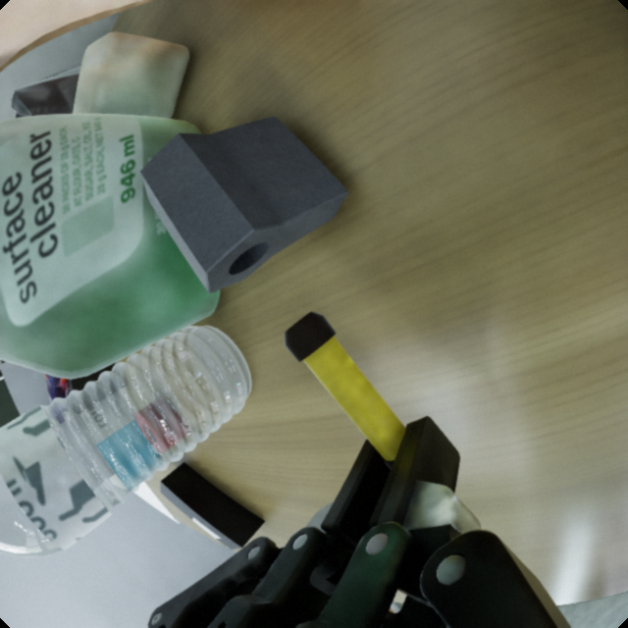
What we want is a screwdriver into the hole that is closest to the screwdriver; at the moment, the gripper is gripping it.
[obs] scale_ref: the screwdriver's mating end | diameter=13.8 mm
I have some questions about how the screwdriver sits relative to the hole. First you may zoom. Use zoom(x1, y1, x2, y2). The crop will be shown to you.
zoom(150, 180, 490, 520)
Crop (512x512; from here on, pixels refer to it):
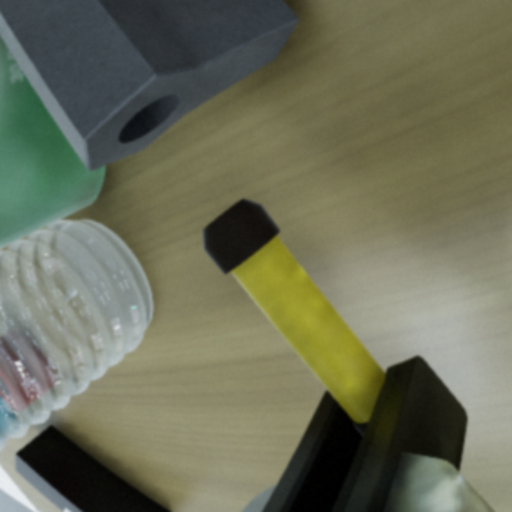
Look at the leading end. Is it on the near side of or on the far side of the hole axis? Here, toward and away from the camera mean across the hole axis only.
near side
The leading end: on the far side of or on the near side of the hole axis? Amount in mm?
near side, 4.0 mm
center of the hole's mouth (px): [149, 119]
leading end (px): [222, 214]
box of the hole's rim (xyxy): [118, 94, 180, 143]
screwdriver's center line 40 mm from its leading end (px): [348, 371]
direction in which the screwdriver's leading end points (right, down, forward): [-0.62, -0.78, 0.03]
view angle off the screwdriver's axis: 87°
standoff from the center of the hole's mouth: 25.0 mm
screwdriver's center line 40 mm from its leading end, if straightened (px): [347, 372]
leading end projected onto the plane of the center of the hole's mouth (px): [146, 114]
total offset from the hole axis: 4.0 mm
